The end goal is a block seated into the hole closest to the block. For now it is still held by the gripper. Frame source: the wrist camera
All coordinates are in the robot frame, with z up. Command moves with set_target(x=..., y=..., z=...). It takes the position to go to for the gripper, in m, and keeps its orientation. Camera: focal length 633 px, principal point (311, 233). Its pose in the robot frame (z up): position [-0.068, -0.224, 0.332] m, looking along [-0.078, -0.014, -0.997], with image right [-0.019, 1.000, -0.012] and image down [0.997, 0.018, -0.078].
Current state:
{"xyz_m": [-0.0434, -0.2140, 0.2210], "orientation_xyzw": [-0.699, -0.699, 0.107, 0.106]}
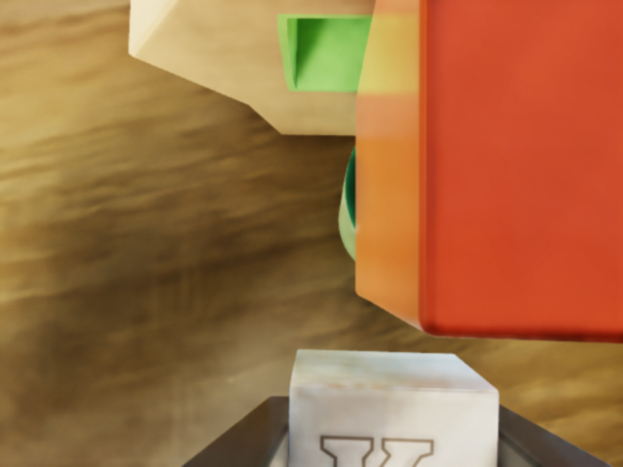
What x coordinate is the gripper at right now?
-0.0434
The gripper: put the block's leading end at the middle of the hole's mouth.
set_target(x=-0.0922, y=-0.2145, z=0.2298)
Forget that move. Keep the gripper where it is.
set_target(x=-0.0434, y=-0.2140, z=0.2210)
